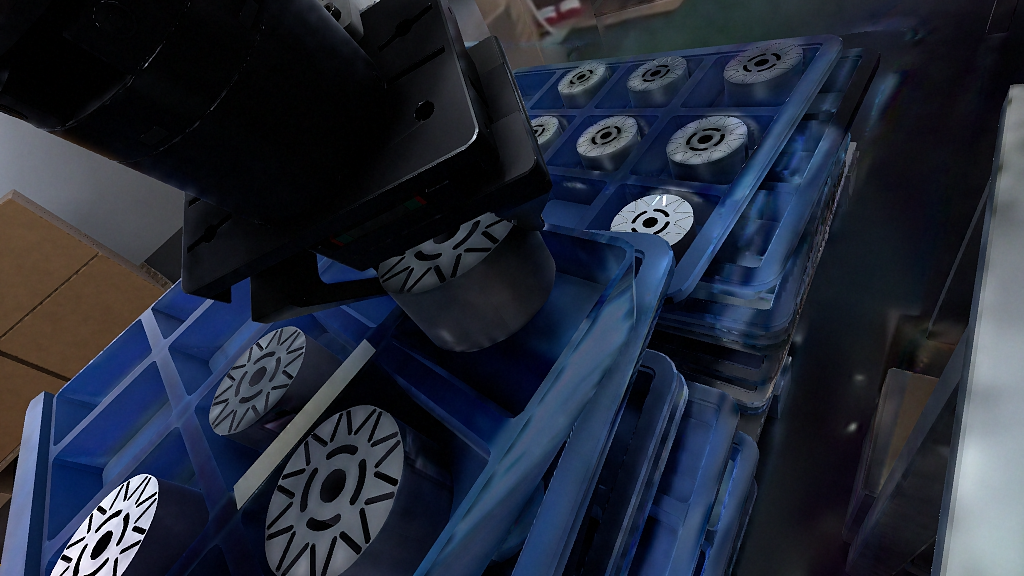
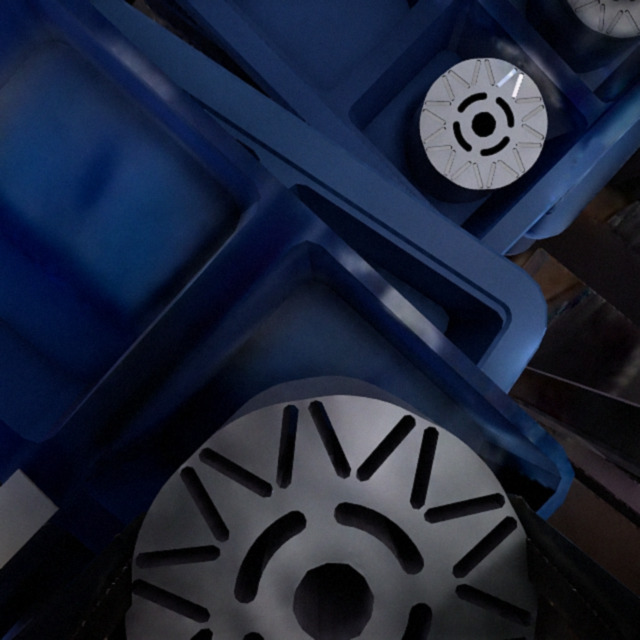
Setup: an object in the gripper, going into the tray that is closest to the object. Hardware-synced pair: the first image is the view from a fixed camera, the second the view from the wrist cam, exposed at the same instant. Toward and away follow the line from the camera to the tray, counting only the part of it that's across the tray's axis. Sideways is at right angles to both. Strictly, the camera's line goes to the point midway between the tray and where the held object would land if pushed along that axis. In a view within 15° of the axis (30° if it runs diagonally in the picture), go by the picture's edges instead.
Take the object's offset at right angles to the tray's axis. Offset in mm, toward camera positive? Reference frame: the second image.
-4.3 mm
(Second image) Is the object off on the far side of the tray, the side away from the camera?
Yes
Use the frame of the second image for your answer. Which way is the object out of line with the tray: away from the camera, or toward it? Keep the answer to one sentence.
It is out of line away from the camera.
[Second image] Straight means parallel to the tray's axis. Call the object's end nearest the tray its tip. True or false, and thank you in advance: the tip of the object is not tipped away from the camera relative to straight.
False
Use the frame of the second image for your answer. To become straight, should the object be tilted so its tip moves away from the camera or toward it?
It should be tilted so its tip moves toward the camera.
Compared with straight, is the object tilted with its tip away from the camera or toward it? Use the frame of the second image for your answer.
It's tilted with its tip away from the camera.
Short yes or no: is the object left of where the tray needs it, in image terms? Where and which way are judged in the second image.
Yes
